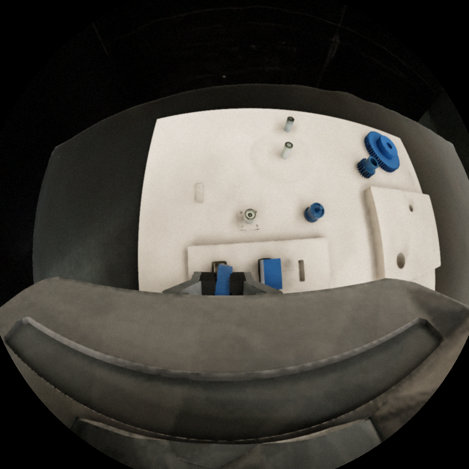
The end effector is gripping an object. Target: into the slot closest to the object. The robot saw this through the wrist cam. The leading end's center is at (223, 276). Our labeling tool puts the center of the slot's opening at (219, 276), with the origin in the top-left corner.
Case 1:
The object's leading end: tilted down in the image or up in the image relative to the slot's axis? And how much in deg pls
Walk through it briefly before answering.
Leading end at (223, 276)
20 mm back along its center line: (222, 285)
If it were straight, that would be at (220, 278)
The difference has a component of 7.7 px down in the image
At about 1.57 px/mm, that's 7.7 / 1.57 = 4.9 mm
Its back end leans asin(4.9 / 20) = 14° that way, so its leading end points up in the image
Answer: Up, 14°
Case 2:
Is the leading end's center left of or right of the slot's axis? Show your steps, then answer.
Leading end at (223, 276), slot at (219, 276)
Gap along the axis ≈ 3.7 mm
Pushed straight in, it lands at (223, 276)
Its miss has a component of 3.7 px right
Scale that way ≈ 1.31 px/mm
Offset = 3.7 / 1.31 = 2.8 mm
Answer: Right
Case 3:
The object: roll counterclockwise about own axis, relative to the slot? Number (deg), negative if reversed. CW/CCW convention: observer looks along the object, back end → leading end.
-13
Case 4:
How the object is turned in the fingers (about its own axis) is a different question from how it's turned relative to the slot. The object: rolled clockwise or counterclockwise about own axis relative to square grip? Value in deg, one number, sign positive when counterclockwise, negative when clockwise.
-9
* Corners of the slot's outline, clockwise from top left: (213, 263), (224, 263), (226, 289), (214, 290)
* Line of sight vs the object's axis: 17°
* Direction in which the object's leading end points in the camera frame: [-0.06, -0.07, 1.00]
